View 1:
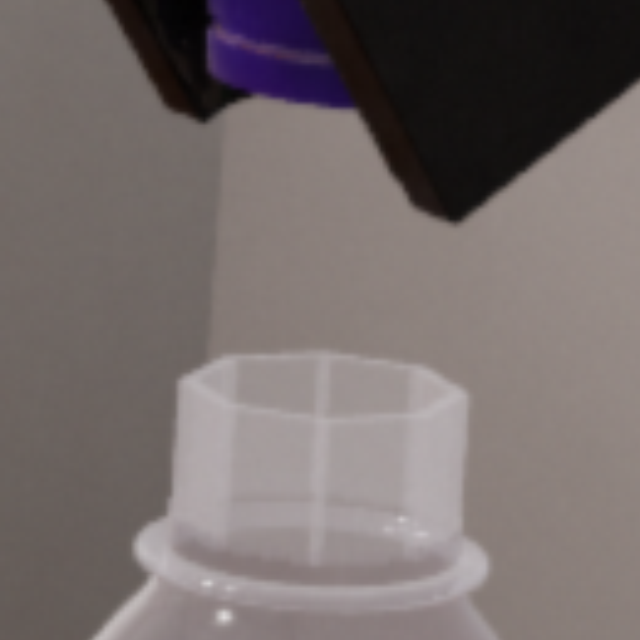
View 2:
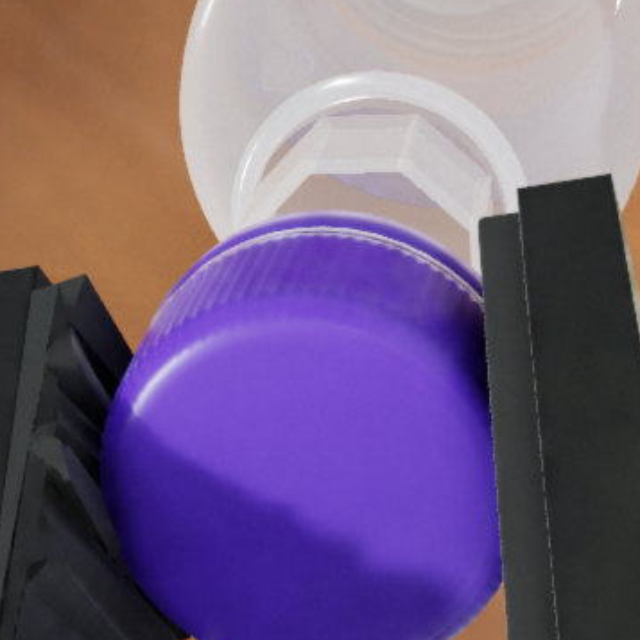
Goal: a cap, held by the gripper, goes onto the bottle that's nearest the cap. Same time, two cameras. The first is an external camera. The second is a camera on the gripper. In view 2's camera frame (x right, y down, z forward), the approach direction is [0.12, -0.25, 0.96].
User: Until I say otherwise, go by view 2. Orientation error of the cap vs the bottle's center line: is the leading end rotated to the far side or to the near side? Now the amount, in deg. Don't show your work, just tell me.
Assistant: 1° to the near side
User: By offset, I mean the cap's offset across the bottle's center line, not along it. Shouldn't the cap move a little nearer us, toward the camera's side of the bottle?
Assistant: No
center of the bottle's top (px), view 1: [324, 385]
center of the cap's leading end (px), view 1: [381, 76]
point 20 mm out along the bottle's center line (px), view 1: [341, 160]
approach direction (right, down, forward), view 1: [-0.09, 0.98, 0.16]
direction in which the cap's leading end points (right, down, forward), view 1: [-0.08, 0.98, 0.17]
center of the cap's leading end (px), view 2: [337, 387]
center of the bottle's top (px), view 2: [362, 276]
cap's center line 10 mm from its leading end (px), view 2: [319, 453]
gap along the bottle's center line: 28 mm
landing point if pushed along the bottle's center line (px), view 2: [375, 251]
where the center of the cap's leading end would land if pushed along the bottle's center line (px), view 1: [357, 388]
